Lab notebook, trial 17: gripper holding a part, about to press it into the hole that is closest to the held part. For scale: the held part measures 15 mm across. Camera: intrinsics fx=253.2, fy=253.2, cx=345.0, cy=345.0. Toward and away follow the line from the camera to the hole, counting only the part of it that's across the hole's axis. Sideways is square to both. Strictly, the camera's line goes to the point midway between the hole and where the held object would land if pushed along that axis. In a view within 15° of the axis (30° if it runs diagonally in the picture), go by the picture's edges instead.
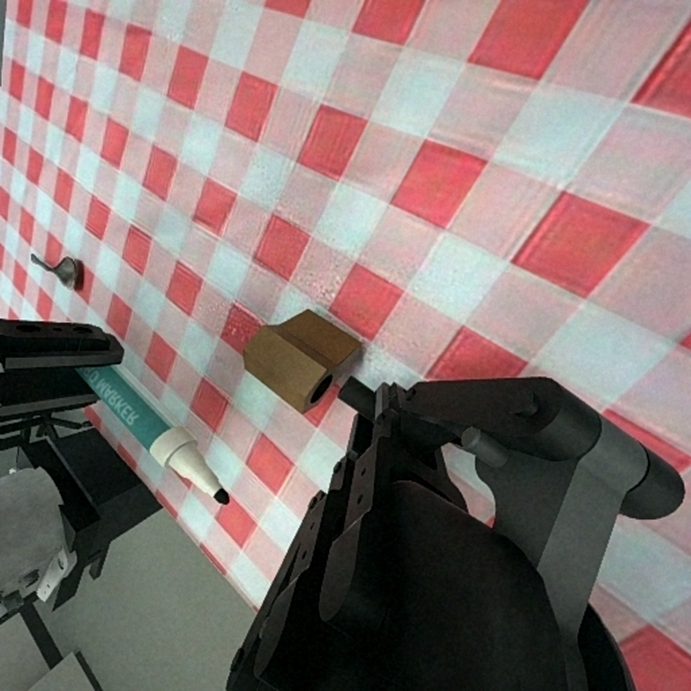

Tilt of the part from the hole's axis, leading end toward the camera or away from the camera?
Toward
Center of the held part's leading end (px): [344, 386]
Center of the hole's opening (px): [322, 389]
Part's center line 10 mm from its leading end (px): [358, 396]
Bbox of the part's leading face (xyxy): [336, 375, 351, 397]
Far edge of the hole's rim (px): [325, 391]
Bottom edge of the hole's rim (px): [311, 403]
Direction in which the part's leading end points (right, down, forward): [-0.82, -0.58, 0.01]
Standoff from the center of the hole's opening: 10.7 mm
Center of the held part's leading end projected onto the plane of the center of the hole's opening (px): [329, 375]
